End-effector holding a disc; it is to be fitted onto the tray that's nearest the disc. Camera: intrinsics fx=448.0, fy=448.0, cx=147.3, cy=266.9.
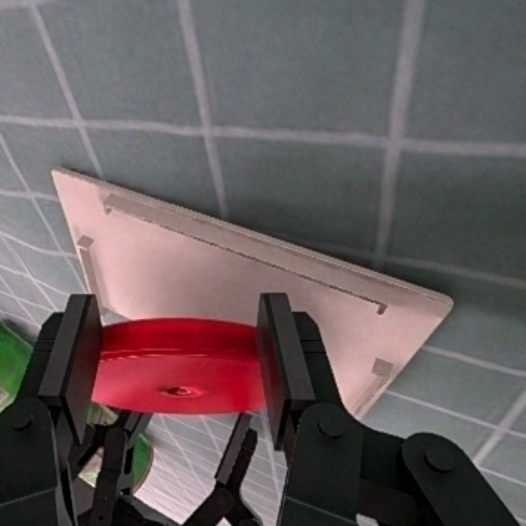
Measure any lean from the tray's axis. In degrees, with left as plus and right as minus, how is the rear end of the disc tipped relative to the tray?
-27.1°

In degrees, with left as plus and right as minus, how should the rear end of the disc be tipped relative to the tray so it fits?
+27.1°

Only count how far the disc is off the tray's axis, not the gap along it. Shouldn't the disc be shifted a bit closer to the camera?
Yes
